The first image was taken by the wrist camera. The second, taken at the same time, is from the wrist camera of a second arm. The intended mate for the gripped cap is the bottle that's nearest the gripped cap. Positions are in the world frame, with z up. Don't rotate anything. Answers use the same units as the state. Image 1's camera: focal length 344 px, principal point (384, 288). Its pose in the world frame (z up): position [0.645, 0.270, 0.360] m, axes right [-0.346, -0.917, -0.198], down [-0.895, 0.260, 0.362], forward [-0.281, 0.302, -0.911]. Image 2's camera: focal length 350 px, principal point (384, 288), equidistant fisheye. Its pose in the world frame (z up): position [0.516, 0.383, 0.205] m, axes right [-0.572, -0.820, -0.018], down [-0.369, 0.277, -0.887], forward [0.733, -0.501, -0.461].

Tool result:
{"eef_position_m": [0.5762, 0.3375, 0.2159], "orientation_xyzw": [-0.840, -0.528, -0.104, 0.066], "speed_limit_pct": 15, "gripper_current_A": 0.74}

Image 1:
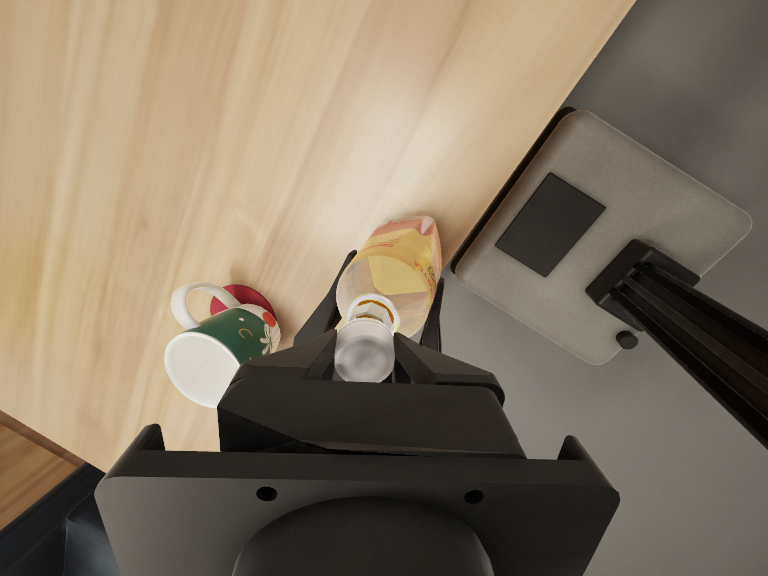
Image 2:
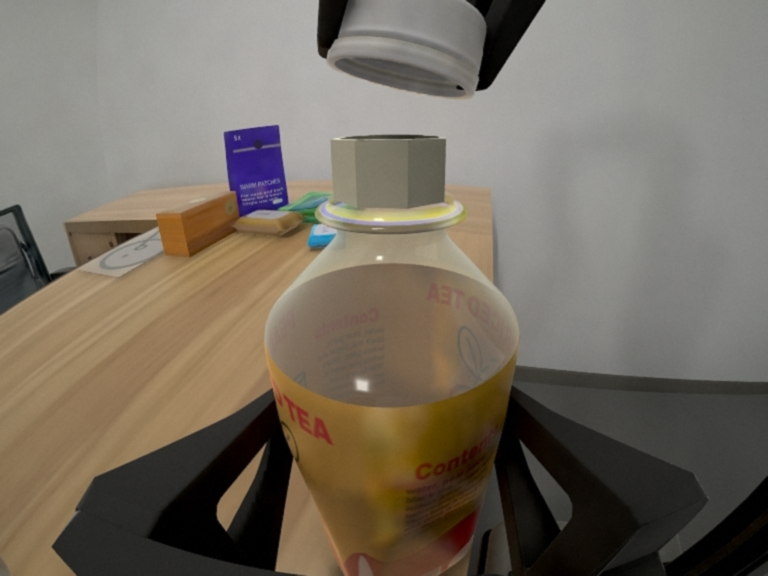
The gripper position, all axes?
[0.5762, 0.3375, 0.2159]
